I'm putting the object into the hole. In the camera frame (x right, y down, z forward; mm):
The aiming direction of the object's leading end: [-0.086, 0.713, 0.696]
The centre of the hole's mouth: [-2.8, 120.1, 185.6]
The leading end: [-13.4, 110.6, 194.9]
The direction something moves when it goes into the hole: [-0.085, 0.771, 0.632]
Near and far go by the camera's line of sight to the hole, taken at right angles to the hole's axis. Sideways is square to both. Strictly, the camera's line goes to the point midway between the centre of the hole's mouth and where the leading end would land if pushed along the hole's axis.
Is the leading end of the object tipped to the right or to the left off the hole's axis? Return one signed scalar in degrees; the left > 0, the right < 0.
+1

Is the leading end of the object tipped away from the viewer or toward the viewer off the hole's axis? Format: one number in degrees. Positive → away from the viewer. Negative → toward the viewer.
+5

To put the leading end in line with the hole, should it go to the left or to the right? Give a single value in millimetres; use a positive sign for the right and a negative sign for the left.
+12.2

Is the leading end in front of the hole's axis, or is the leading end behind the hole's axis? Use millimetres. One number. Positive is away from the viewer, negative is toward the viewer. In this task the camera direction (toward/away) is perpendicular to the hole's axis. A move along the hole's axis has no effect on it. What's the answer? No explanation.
+11.7
